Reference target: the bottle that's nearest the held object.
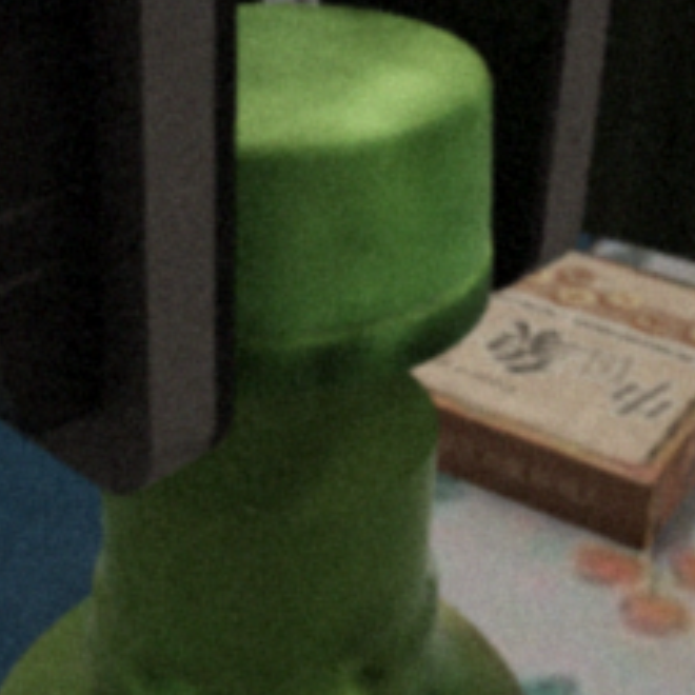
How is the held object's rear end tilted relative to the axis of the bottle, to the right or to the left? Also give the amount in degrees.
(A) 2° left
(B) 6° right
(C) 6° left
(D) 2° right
A

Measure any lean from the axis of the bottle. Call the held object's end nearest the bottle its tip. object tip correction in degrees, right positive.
-2
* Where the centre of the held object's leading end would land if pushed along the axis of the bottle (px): [273, 429]
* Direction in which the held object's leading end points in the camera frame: [-0.01, 0.92, 0.39]

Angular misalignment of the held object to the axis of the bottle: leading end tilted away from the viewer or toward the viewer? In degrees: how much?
Toward, 3°

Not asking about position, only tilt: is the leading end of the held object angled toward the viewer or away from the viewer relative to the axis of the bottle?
Toward
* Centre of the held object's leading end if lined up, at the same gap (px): [273, 275]
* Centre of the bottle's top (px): [271, 414]
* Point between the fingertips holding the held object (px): [278, 238]
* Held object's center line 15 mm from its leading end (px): [269, 89]

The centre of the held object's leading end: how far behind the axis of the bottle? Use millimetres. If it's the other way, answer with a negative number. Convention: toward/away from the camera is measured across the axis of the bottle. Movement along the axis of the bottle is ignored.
-2

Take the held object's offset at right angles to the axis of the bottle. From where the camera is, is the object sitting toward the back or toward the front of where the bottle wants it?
front
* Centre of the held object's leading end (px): [276, 289]
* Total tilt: 4°
